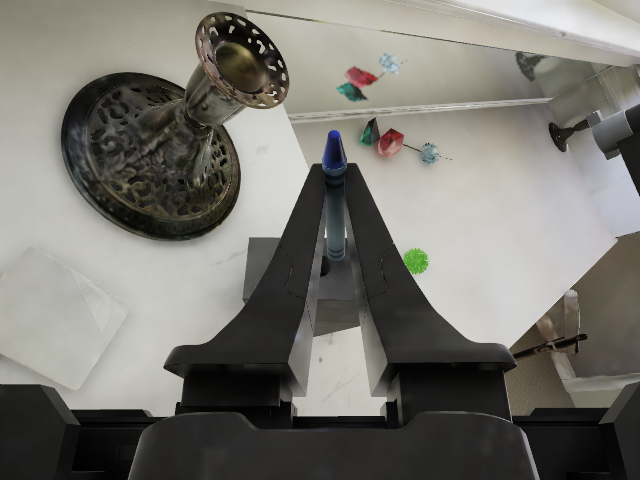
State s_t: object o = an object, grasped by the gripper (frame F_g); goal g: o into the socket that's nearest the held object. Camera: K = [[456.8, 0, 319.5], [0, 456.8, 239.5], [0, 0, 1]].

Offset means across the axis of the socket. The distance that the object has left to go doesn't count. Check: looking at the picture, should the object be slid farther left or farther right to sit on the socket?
Farther left
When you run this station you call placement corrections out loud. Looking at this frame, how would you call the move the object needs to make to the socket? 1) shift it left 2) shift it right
1
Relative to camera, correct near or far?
Near
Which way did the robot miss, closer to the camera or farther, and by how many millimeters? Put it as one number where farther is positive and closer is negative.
+2.2 mm
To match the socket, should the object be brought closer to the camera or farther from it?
Closer
